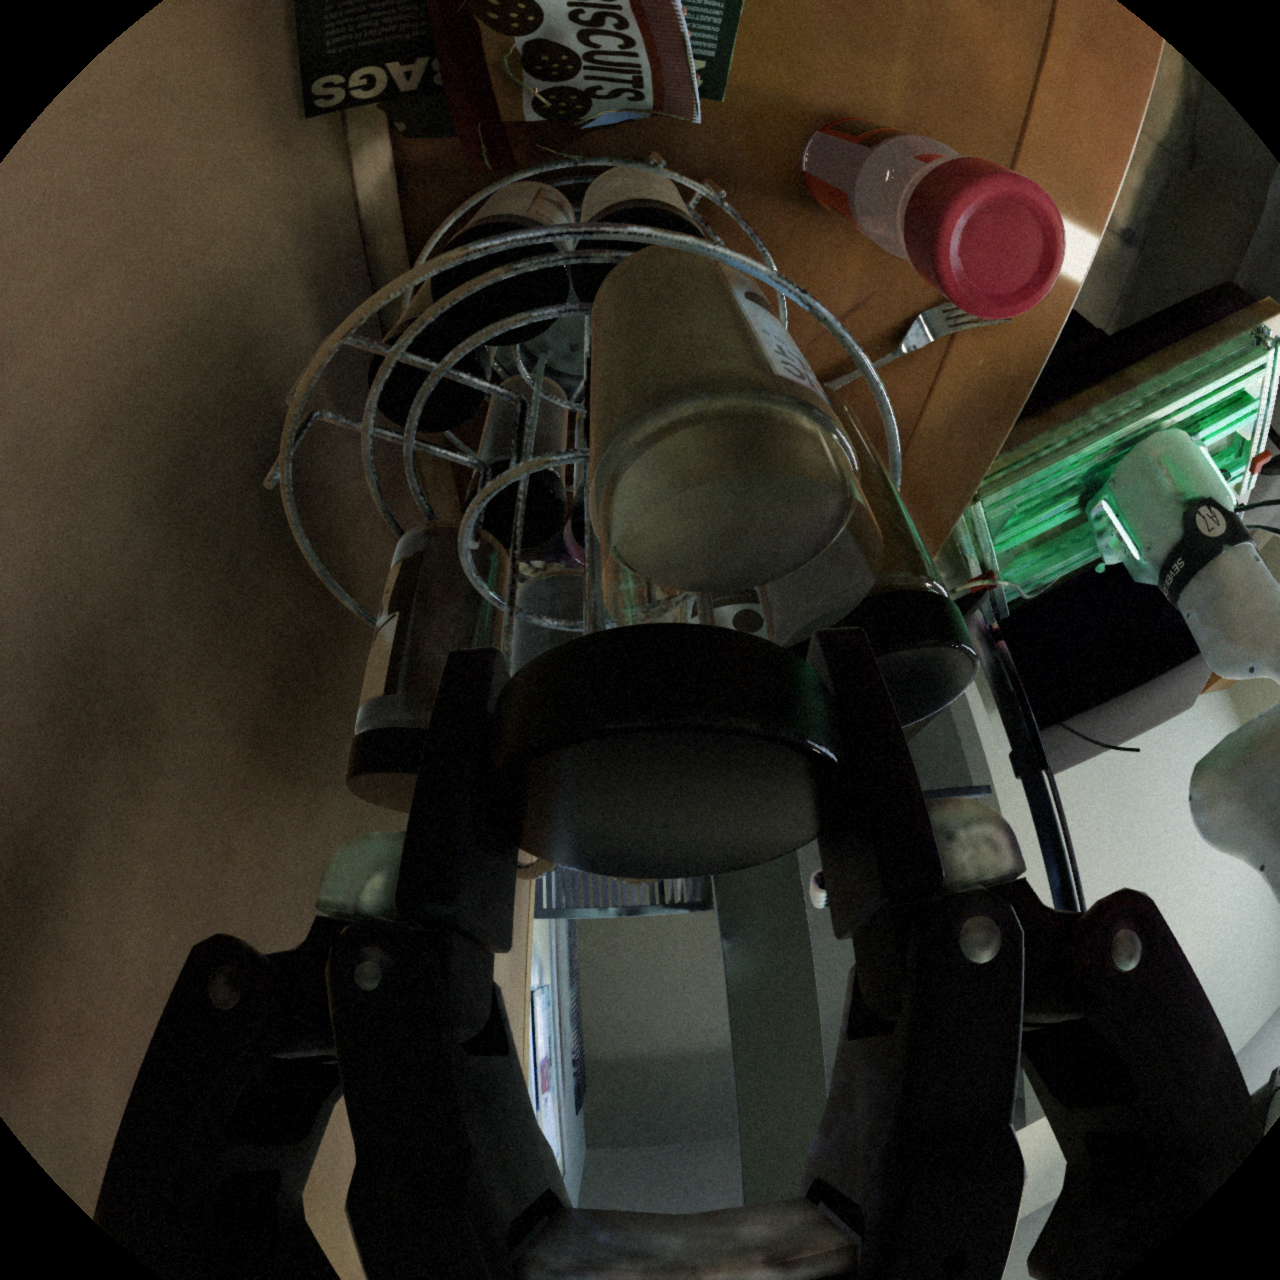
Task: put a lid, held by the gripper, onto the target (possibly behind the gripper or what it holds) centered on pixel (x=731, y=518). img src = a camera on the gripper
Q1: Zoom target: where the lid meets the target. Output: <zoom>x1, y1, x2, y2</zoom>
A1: <zoom>400, 380, 1010, 990</zoom>
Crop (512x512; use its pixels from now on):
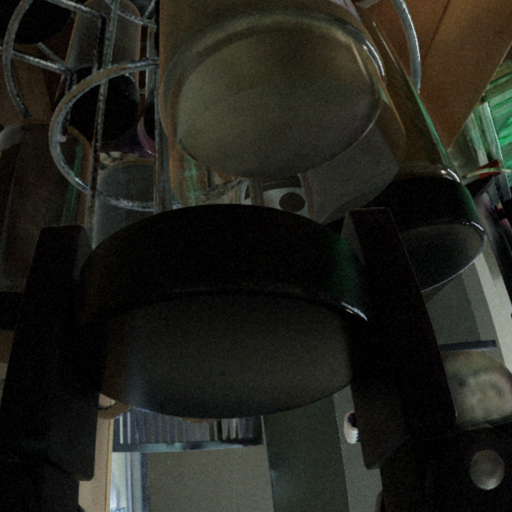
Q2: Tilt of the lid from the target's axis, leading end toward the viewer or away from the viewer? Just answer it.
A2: away
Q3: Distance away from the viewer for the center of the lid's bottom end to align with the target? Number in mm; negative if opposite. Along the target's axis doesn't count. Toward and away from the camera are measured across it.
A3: -6.5
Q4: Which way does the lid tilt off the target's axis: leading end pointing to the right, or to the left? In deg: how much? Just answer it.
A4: 1.9° right
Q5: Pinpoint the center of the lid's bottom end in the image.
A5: (221, 302)
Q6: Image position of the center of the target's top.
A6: (277, 116)
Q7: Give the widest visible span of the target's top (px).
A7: 202
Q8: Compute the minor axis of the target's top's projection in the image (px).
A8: 143
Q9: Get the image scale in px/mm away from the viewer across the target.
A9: 3.8
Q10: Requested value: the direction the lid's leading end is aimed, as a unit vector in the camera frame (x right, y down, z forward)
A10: [0.00, -0.74, 0.67]
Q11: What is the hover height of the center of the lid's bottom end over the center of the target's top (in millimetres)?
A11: 31.3
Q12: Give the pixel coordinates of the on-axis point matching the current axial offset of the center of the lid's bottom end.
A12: (311, 271)
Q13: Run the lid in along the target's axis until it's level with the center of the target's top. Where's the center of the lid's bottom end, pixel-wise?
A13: (207, 151)
